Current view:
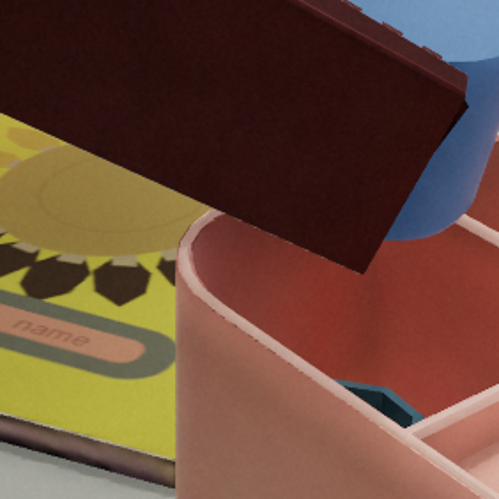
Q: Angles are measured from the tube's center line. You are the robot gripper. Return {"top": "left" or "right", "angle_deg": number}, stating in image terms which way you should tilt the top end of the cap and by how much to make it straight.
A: {"top": "left", "angle_deg": 6}
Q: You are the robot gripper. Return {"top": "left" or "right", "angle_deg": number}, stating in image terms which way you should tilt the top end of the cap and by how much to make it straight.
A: {"top": "left", "angle_deg": 6}
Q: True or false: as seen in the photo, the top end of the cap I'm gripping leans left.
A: False
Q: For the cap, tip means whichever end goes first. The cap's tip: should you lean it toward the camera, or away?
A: toward
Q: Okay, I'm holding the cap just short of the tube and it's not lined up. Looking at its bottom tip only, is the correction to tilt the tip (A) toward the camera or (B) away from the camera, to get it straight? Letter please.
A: A
